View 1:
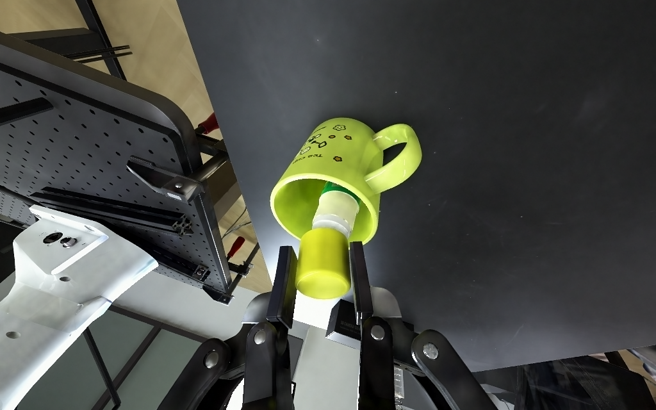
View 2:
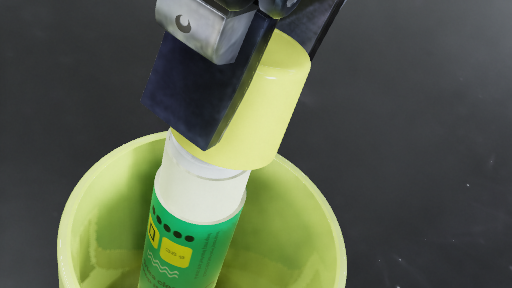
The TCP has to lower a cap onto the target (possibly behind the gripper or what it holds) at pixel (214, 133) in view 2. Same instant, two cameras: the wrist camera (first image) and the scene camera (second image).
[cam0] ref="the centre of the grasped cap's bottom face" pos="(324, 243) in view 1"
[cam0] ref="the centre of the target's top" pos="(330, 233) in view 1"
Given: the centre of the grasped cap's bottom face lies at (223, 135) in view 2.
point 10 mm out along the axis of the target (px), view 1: (326, 246)
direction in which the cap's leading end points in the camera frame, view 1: [0.01, -0.65, 0.76]
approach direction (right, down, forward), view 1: [0.25, -0.69, 0.68]
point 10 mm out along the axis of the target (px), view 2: (220, 109)
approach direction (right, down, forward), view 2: [-0.22, 0.66, 0.72]
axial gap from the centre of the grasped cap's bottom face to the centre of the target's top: 5.1 mm
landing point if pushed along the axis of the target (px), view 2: (220, 147)
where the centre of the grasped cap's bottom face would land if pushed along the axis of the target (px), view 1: (326, 237)
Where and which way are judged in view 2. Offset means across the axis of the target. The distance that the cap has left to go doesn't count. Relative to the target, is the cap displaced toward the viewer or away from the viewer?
Toward the viewer
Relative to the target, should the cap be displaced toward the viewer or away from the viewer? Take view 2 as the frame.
Away from the viewer
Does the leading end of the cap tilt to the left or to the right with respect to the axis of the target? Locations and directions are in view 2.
left
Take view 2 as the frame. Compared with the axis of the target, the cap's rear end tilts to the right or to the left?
right
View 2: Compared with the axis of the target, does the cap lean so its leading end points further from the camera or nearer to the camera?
nearer
